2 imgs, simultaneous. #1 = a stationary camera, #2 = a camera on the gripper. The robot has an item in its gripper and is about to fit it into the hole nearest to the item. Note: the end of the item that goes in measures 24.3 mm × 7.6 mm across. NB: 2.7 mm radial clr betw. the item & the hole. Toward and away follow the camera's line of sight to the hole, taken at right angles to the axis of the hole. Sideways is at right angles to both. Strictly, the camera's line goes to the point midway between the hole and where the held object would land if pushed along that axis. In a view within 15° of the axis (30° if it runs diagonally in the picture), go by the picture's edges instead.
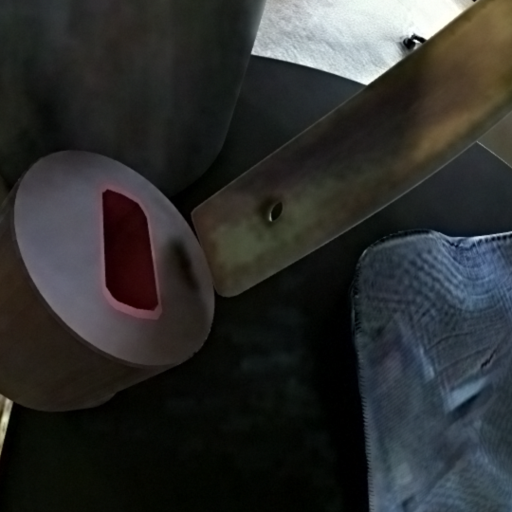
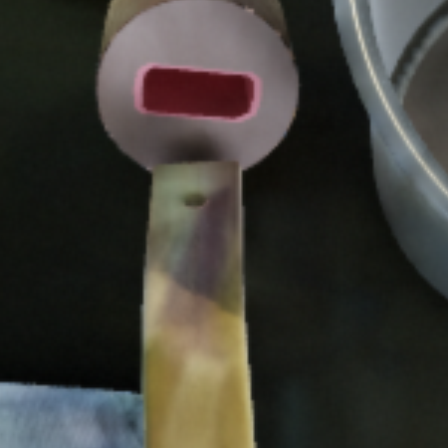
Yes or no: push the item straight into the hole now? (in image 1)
No. Roll the item 10° clockwise, as seen from its rear end. Move the item 1.24 cm toward the top of the picture and 1.59 cm toward the viewer. Then push it straight in.
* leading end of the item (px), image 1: [208, 255]
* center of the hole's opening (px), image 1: [128, 245]
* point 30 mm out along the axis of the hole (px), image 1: [234, 157]
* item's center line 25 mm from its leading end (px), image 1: [292, 196]
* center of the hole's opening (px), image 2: [197, 93]
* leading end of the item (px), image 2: [197, 170]
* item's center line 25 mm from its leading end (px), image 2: [197, 219]
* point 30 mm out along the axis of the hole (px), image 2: [199, 147]
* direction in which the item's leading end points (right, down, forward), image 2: [-0.03, -0.51, 0.86]
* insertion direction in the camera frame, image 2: [-0.04, -0.52, 0.86]
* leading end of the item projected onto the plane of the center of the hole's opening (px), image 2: [196, 160]
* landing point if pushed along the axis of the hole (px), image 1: [193, 265]
